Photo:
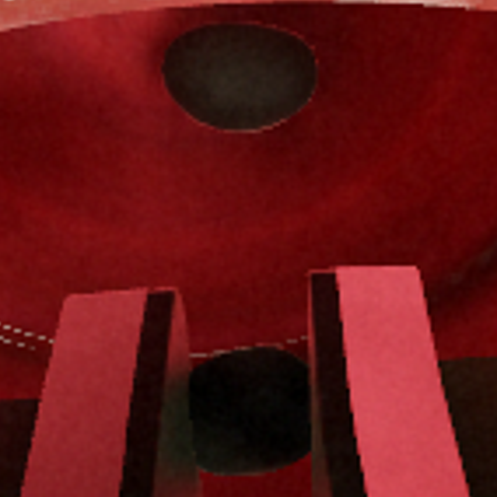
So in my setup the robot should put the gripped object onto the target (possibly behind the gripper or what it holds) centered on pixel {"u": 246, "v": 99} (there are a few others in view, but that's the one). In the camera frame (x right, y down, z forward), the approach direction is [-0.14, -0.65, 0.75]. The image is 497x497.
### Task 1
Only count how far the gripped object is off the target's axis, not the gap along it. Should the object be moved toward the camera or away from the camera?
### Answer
toward the camera
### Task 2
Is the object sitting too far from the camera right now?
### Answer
Yes
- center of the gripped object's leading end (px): (248, 390)
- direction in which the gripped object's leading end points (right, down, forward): [-0.14, -0.67, 0.73]
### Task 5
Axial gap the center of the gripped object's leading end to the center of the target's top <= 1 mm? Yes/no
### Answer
no
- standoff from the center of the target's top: 32.3 mm
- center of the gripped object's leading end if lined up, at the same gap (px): (284, 360)
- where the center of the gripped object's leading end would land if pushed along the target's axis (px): (217, 126)
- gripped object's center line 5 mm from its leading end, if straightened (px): (254, 442)
